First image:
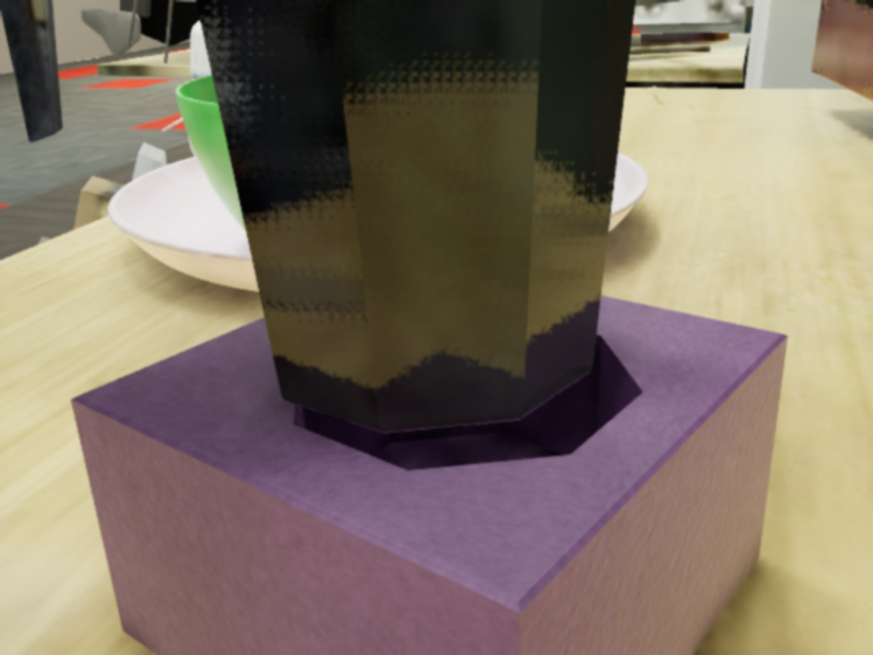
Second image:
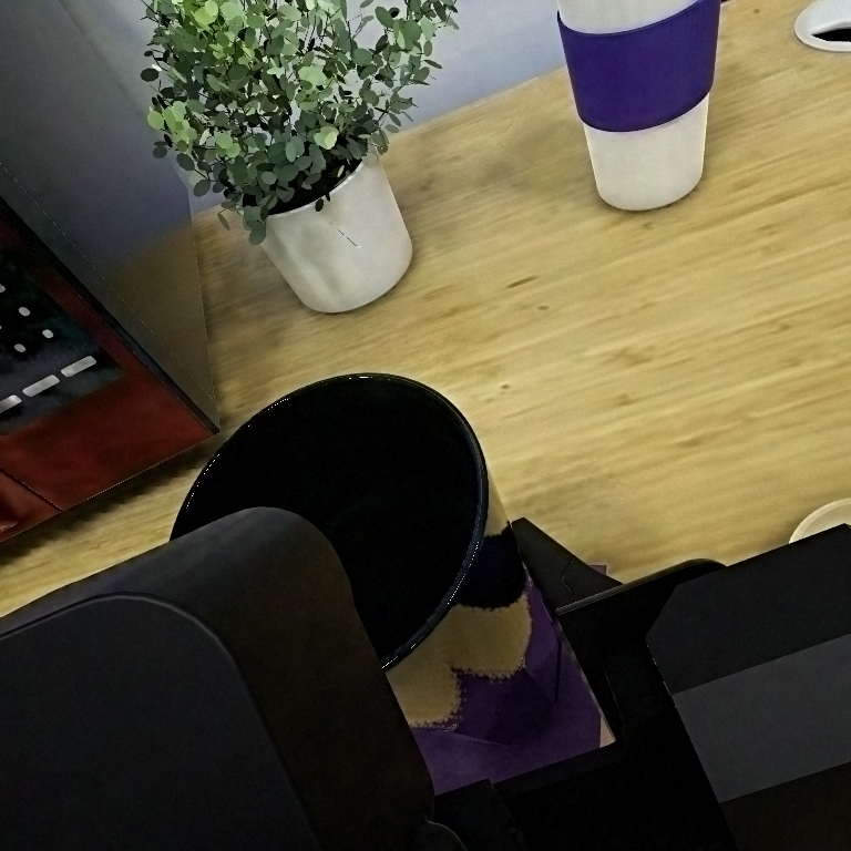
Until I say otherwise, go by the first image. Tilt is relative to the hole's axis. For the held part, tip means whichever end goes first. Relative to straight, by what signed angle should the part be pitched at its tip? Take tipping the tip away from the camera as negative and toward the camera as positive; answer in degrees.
-3°
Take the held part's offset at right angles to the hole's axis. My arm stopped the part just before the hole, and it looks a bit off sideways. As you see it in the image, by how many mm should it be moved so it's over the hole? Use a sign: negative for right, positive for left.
-4.8 mm
